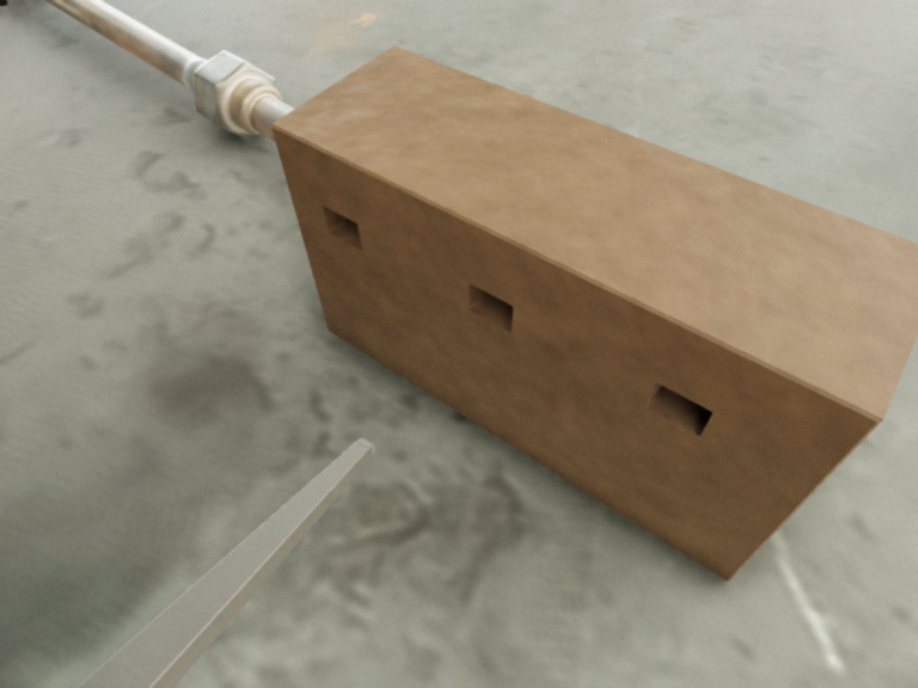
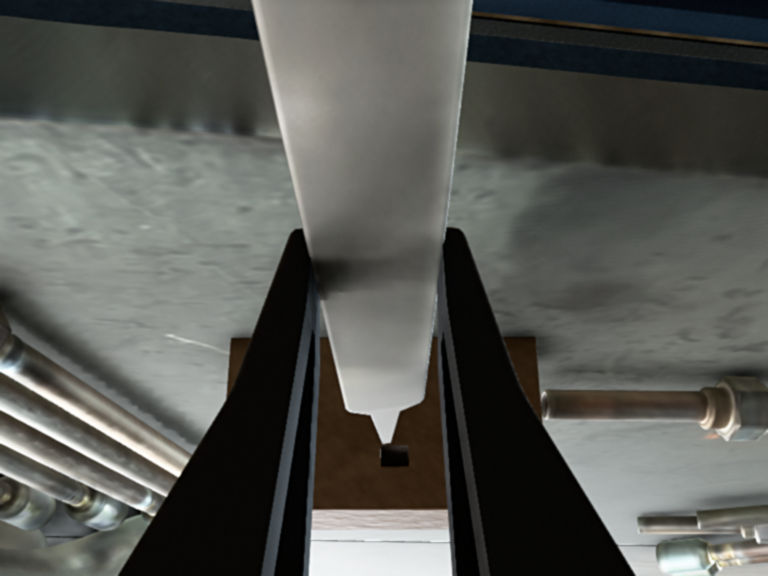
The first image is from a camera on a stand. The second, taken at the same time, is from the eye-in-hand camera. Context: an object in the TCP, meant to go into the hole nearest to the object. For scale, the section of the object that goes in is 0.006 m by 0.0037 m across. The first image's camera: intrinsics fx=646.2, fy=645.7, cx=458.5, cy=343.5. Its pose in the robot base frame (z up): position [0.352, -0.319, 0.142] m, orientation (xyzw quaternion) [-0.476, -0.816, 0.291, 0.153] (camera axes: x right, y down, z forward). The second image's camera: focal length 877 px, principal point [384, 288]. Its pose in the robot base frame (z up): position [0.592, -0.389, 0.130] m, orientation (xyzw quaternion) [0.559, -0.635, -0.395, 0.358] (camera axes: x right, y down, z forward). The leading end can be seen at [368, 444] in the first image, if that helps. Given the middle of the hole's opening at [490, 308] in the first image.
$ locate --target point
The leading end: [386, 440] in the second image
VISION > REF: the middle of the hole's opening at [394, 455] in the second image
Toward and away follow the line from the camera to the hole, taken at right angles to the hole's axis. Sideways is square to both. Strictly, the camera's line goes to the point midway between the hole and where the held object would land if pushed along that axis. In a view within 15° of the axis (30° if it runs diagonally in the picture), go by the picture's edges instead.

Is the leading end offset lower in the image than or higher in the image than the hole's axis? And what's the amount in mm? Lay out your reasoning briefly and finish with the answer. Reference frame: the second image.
Leading end at [386, 440], hole at [394, 455]
Gap along the axis ≈ 38.0 mm
Pushed straight in, it lands at [385, 468]
Its miss has a component of 13.1 px down in the image
Scale that way ≈ 2.72 px/mm
Offset = 13.1 / 2.72 = 4.8 mm
Answer: Lower, 4.8 mm

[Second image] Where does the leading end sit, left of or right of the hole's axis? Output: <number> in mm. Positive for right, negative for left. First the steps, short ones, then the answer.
Leading end at [386, 440], hole at [394, 455]
Gap along the axis ≈ 38.0 mm
Pushed straight in, it lands at [385, 468]
Its miss has a component of 9.0 px left
Scale that way ≈ 2.75 px/mm
Offset = 9.0 / 2.75 = 3.3 mm
Answer: -3.3

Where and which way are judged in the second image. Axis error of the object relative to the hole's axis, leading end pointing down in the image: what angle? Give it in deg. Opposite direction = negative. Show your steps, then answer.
Leading end at [386, 440]
50 mm back along its center line: [383, 405]
If it were straight, that would be at [386, 389]
The difference has a component of 15.6 px down in the image
At about 3.53 px/mm, that's 15.6 / 3.53 = 4.4 mm
Its tail end leans asin(4.4 / 50) = 5° that way, so its leading end points up in the image
Answer: -5

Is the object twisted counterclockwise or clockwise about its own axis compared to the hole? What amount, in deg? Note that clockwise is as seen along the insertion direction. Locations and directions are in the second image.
Counterclockwise, 7°
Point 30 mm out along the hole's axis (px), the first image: [389, 415]
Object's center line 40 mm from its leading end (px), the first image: [152, 663]
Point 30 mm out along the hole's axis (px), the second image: [395, 432]
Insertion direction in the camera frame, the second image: [0.00, 0.43, 0.90]
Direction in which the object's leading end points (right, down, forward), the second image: [0.01, 0.35, 0.94]
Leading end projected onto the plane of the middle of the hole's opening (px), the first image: [505, 299]
